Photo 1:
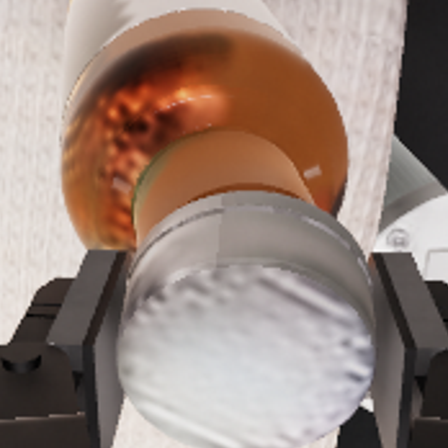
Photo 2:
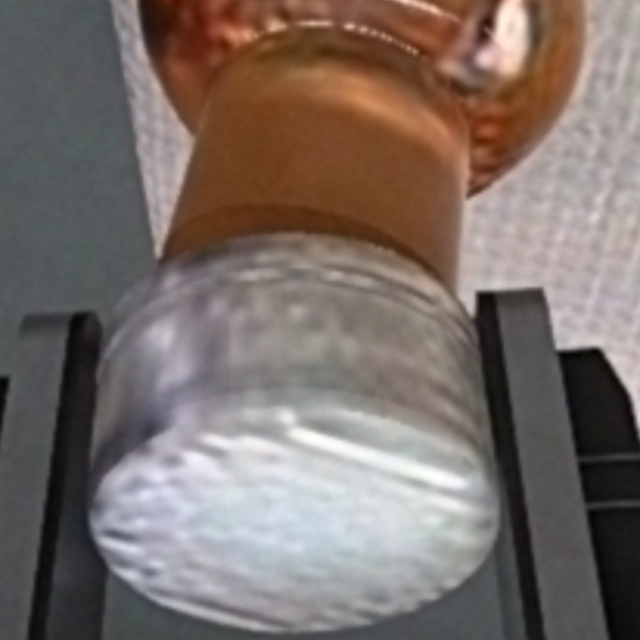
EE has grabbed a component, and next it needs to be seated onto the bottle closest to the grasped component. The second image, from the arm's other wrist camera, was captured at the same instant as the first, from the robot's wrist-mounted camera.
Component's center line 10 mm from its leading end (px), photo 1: (249, 333)
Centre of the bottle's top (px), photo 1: (240, 272)
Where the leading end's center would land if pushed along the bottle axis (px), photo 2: (305, 297)
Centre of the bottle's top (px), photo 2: (305, 297)
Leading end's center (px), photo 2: (291, 360)
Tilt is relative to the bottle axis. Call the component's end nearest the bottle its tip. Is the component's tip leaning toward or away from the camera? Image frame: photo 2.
It's leaning away from the camera.
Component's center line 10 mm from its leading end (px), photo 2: (290, 447)
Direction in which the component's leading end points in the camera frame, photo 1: [0.01, -0.43, 0.90]
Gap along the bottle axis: 8 mm
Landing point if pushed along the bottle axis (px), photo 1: (240, 272)
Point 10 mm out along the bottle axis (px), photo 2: (286, 380)
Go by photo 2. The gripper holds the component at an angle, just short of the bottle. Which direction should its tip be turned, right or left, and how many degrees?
Right, 10 degrees
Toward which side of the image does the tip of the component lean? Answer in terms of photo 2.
Left
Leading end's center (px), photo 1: (249, 295)
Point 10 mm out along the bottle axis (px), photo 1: (252, 302)
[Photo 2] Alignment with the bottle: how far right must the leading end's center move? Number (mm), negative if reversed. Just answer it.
0
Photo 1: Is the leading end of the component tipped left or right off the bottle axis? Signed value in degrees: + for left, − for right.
-13
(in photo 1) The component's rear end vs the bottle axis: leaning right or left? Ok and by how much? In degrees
13° left
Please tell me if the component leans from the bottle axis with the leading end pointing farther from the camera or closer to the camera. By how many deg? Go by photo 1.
2° closer
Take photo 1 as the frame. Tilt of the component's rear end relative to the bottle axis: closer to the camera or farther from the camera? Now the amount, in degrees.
2° farther
